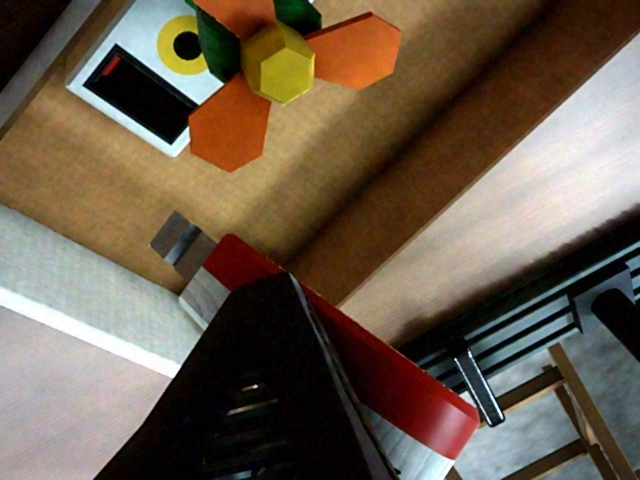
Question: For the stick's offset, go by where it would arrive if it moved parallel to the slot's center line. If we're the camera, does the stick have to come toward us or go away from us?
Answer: toward us
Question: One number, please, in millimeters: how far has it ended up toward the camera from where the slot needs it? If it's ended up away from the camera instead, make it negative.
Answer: -17 mm
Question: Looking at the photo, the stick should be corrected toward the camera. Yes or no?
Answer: Yes
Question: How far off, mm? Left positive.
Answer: -9 mm
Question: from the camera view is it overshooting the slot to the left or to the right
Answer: to the right
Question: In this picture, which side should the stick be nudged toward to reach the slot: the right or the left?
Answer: It should be nudged toward the left.
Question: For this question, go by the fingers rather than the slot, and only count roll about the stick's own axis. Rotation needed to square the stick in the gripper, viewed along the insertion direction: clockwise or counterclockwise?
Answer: Clockwise
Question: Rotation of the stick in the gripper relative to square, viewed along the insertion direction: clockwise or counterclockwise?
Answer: Counterclockwise
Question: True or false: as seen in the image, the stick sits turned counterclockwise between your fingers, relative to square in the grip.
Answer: True
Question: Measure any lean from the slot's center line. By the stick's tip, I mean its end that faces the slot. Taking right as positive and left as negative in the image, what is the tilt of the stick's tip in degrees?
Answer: -19.2°
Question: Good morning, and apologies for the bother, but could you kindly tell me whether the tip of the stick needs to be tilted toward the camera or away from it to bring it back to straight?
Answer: Toward
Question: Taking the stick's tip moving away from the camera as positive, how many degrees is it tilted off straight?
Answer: 10.2°
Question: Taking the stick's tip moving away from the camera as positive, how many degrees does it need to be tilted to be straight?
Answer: -10.2°
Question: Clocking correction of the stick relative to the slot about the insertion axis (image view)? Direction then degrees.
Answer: CCW 4.4 deg
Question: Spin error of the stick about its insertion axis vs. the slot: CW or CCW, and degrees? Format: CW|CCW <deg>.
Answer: CW 4.4
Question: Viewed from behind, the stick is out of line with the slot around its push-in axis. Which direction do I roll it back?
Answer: Counterclockwise
